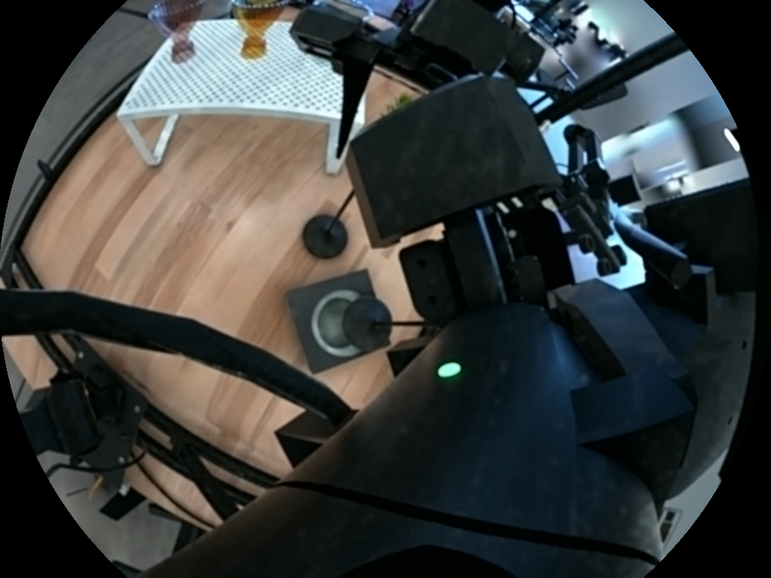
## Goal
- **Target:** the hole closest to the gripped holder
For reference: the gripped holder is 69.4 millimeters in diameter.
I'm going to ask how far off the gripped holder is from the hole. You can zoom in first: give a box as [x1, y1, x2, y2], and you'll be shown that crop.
[280, 220, 460, 400]
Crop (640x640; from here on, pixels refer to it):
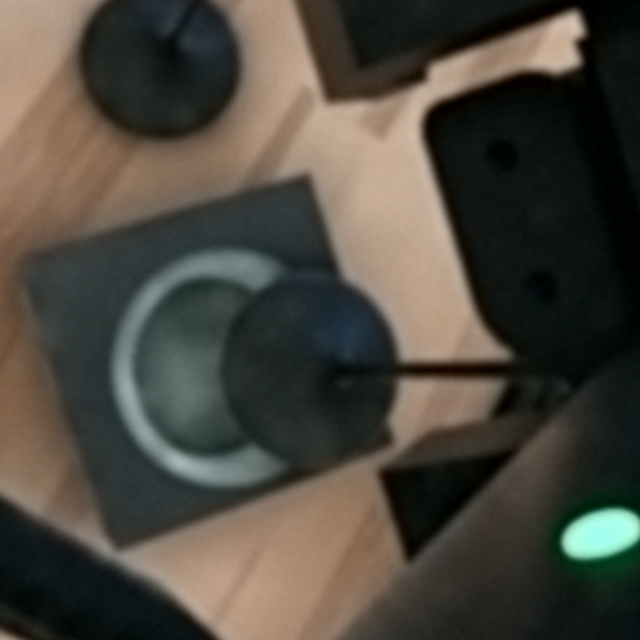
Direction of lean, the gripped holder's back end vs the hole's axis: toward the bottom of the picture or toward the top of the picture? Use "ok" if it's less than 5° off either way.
ok
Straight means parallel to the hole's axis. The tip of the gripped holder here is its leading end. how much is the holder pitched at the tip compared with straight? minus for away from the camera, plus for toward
+3°
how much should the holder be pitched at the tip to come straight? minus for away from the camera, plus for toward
-3°
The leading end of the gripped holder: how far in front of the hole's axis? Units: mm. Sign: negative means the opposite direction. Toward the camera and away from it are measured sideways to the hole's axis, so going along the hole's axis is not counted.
-26.6
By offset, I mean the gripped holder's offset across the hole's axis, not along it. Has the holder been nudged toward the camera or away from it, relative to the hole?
Away from it
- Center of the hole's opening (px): (230, 367)
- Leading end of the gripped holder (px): (310, 369)
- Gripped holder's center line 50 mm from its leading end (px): (371, 369)
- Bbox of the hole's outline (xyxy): [132, 268, 323, 466]
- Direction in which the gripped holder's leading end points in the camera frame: [-0.44, 0.11, 0.89]
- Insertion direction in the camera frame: [-0.39, 0.11, 0.91]
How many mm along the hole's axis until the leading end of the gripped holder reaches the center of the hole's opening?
Can't tell exactly from nearly end-on: about 0 to 32 mm. A look from the side would settle it.
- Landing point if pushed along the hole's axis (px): (300, 369)
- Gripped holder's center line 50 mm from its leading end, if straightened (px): (363, 370)
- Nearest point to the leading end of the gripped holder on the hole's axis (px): (237, 368)
